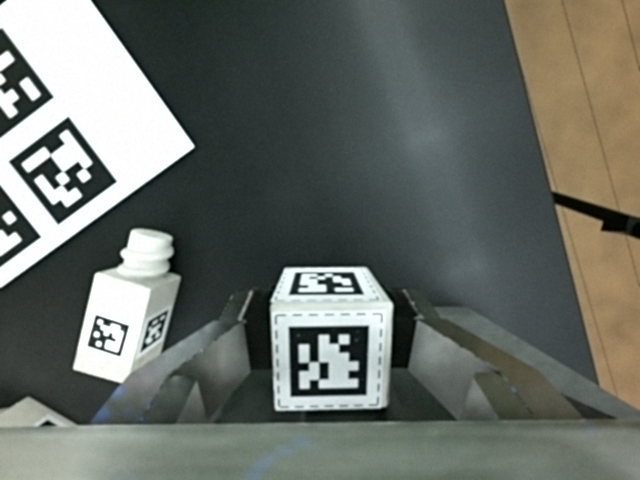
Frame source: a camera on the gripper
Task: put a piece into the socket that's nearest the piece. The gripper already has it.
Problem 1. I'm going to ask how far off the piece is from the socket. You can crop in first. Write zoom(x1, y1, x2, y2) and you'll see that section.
zoom(140, 140, 480, 480)
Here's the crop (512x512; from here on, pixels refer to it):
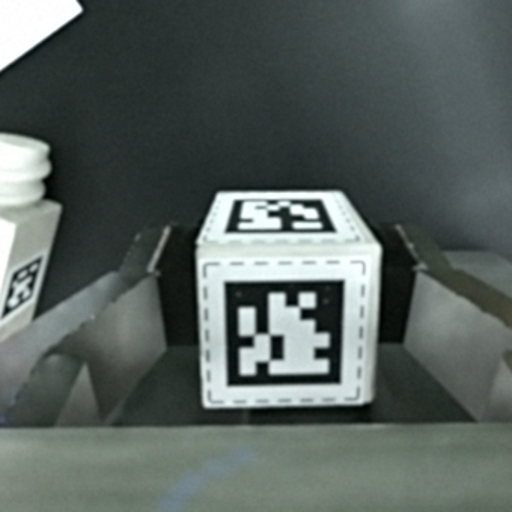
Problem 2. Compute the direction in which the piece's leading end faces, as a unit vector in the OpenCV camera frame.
[0.00, 0.98, 0.18]
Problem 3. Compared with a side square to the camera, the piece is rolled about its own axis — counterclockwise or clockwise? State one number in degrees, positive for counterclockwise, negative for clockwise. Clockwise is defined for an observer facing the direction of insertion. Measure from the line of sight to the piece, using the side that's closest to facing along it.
3.4
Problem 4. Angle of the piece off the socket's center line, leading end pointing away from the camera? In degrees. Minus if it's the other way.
5.5
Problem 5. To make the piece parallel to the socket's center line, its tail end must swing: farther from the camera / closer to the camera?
Farther
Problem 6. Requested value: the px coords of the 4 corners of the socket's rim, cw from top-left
(247, 351), (370, 349), (421, 464), (237, 467)
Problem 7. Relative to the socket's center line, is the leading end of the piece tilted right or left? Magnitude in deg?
0.7 degrees left
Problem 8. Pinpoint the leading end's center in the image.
(283, 347)
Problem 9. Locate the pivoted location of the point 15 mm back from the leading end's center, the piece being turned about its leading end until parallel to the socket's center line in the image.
(283, 279)
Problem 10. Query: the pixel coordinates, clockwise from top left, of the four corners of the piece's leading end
(220, 306), (339, 304), (375, 407), (200, 412)
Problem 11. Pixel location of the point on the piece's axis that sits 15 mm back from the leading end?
(283, 282)
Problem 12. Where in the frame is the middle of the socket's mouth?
(317, 396)
